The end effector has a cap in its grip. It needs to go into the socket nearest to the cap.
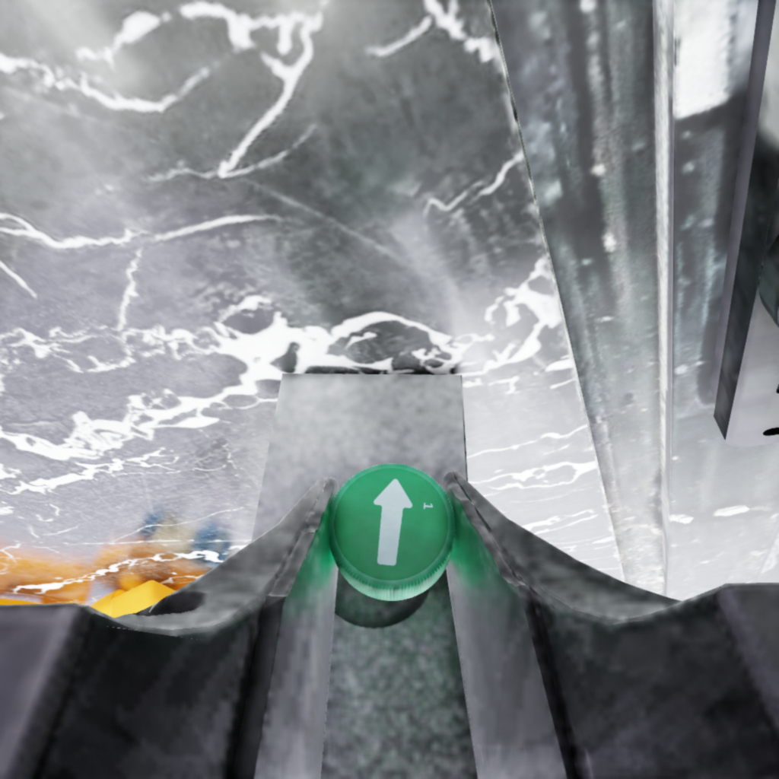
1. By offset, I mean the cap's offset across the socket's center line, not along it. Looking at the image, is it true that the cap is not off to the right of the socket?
No
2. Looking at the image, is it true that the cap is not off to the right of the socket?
No
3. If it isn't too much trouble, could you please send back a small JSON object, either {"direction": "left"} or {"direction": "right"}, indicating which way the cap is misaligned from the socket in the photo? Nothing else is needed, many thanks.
{"direction": "right"}
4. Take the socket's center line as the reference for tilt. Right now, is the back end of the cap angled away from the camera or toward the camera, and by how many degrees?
Toward the camera, 5 degrees
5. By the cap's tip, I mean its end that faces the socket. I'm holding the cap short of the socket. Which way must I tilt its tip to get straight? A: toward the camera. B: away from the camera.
A
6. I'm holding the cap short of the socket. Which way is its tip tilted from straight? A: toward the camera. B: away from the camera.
B
